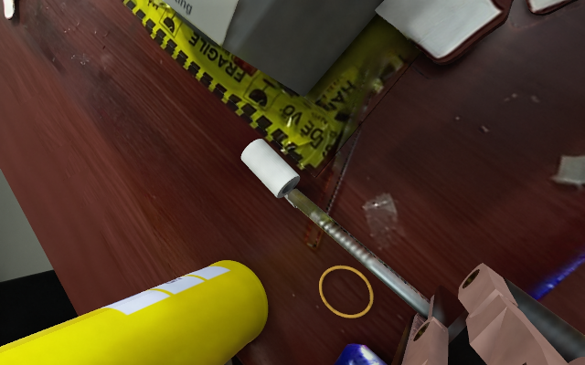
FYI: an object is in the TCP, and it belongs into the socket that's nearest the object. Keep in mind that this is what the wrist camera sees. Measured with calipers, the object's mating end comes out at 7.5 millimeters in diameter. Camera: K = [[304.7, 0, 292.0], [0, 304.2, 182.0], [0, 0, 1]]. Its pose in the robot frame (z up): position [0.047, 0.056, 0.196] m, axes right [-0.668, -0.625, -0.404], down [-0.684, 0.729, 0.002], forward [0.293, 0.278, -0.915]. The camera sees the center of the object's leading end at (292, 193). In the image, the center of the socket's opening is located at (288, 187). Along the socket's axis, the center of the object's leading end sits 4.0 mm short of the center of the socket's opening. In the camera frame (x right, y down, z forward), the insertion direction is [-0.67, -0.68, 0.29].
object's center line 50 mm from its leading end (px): (366, 257)
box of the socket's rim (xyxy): [281, 180, 295, 193]
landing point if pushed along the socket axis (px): (287, 188)
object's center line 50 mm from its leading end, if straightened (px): (360, 264)
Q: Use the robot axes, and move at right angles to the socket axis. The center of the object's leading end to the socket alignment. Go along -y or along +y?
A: -y
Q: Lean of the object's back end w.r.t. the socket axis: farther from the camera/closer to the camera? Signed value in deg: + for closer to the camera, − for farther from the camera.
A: 6
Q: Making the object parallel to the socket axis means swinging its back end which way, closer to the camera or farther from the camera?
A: farther
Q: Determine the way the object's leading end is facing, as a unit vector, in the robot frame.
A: [0.99, 0.13, -0.07]
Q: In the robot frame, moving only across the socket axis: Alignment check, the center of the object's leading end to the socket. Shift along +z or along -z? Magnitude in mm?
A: 0 mm
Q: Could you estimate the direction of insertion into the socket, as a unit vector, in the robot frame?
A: [1.00, 0.00, 0.00]
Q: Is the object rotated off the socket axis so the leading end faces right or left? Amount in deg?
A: left, 5°
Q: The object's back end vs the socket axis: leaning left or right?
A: right
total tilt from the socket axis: 8°
